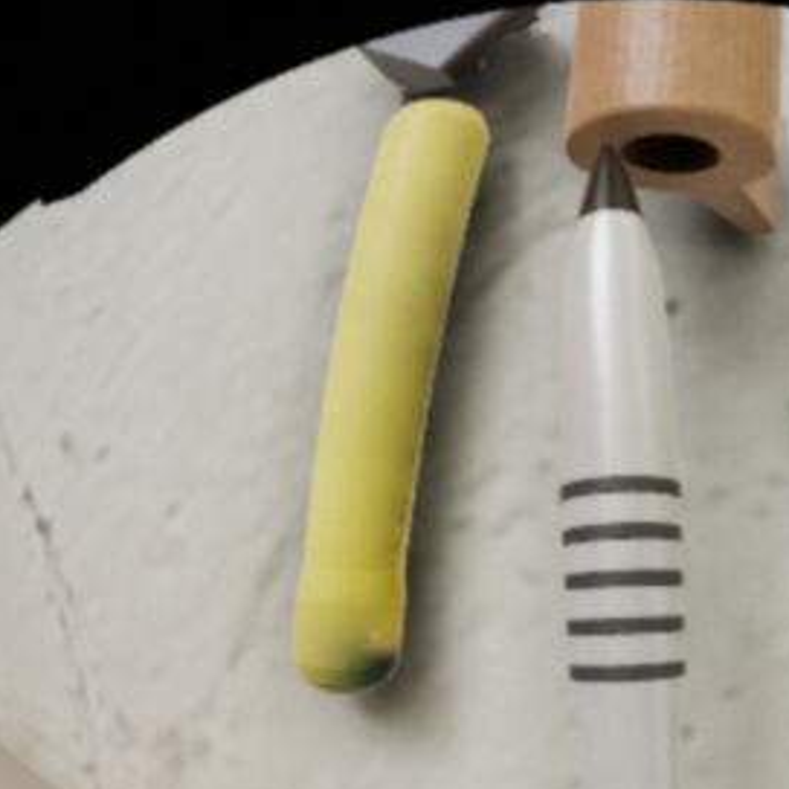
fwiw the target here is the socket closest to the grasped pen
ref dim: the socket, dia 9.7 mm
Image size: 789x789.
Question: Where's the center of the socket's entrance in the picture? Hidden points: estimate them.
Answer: [670, 154]

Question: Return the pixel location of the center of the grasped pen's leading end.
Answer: [607, 144]

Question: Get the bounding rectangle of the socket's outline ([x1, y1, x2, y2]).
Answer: [620, 133, 721, 173]

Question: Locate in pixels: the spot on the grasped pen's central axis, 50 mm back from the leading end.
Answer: [625, 635]

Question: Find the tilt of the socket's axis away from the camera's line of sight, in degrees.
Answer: 62 deg

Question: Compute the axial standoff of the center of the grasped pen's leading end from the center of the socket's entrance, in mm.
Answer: 2 mm

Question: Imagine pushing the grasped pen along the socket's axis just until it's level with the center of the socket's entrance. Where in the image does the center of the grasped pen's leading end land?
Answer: [608, 131]

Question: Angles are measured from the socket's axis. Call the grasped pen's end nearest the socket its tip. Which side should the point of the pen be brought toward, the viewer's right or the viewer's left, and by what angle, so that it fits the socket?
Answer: The viewer's right, 5°

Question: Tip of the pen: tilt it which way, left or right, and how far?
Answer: 5° to the right

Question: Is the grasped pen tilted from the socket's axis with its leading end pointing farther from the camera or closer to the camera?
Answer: farther

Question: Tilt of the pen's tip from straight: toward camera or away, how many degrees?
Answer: Away, 6°

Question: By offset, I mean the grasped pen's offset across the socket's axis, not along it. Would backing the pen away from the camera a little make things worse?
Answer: No

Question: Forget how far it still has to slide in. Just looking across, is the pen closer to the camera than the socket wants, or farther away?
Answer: closer
